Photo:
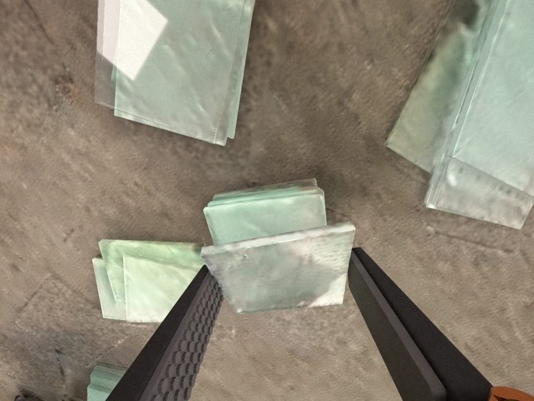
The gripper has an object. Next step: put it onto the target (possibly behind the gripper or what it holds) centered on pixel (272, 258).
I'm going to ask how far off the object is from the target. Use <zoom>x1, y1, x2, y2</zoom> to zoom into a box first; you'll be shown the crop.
<zoom>180, 160, 410, 390</zoom>
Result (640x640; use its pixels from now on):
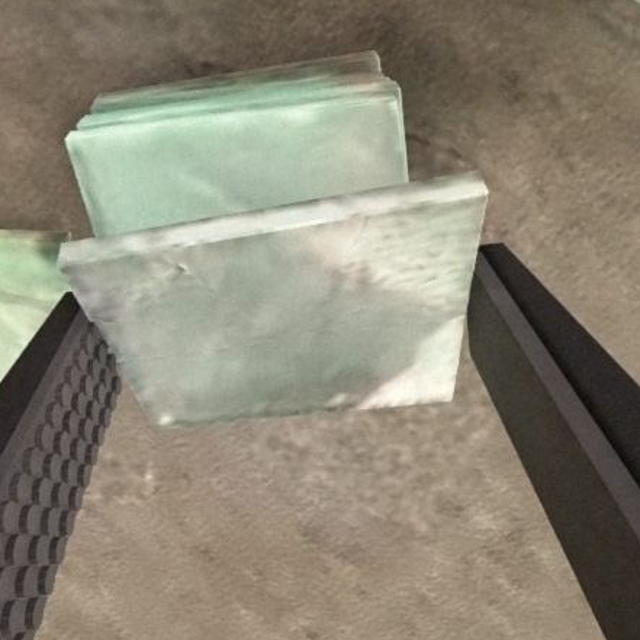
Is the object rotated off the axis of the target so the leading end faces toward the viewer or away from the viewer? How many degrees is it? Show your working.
Leading end at [283, 319]
10 mm back along its center line: [287, 372]
If it were straight, that would be at [285, 359]
The difference has a component of 16.1 px away from the viewer
At about 4.64 px/mm, that's 16.1 / 4.64 = 3.5 mm
Its back end leans asin(3.5 / 10) = 20° that way, so its leading end points toward the viewer
Answer: Toward, 20°
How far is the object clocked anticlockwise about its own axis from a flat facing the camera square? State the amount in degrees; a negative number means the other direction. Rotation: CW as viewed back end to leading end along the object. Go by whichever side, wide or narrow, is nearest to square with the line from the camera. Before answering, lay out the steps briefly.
Across its leading end, its midline runs from [112, 338] to [461, 300]
Square to the camera, that would run from [109, 332] to [460, 306]
So it's rolled about 4° anticlockwise
Answer: +4
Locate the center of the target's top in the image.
[257, 275]
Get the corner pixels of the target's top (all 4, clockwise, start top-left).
[62, 140], [400, 91], [424, 391], [144, 421]
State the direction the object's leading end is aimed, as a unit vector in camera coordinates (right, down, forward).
[-0.03, -0.66, 0.75]
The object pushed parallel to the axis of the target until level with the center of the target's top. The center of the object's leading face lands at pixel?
[280, 275]
